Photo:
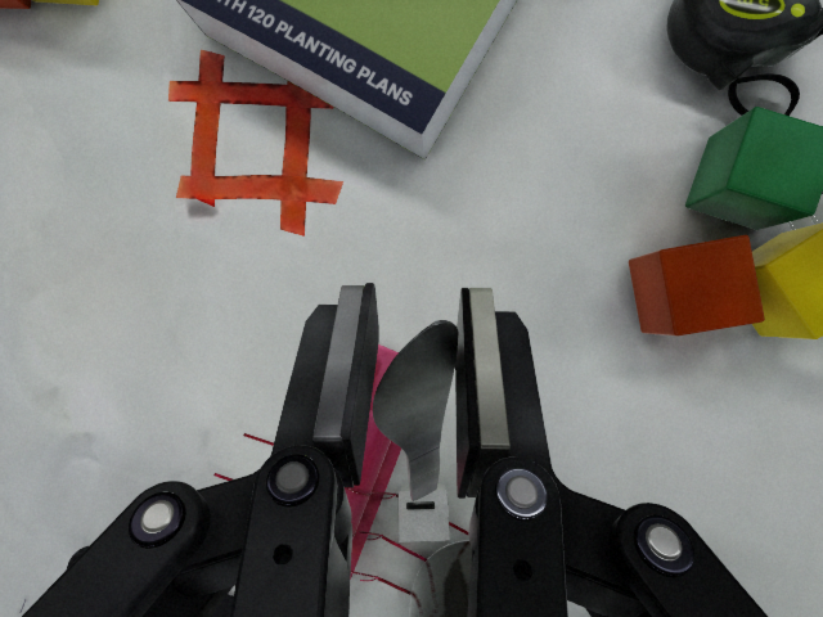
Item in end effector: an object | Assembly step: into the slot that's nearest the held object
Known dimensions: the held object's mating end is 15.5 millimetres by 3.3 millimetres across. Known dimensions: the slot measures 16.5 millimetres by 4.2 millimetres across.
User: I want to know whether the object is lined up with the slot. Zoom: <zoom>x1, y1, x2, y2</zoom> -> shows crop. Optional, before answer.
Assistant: <zoom>350, 410, 480, 540</zoom>
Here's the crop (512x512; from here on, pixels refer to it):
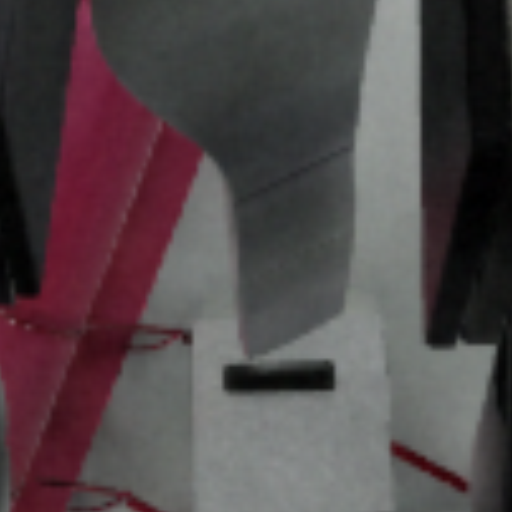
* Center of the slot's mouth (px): (279, 376)
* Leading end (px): (292, 328)
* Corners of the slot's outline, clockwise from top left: (223, 363), (334, 359), (335, 390), (223, 393)
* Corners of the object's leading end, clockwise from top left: (247, 338), (327, 296), (337, 318), (257, 360)
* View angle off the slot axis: 4°

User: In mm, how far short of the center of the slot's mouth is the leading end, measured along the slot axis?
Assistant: Unclear when looking along the axis: roughly 0 to 32 mm. A side view would settle it.
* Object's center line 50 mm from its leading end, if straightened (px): (293, 290)
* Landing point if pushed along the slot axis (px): (292, 337)

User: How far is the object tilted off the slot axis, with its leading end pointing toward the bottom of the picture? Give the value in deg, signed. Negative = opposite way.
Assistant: 2

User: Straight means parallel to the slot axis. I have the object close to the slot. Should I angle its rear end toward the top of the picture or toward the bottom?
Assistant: Bottom

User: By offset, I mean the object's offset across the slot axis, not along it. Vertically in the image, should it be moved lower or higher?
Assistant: Lower

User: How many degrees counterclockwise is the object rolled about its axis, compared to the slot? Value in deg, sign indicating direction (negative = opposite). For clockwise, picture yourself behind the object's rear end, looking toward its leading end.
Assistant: 24
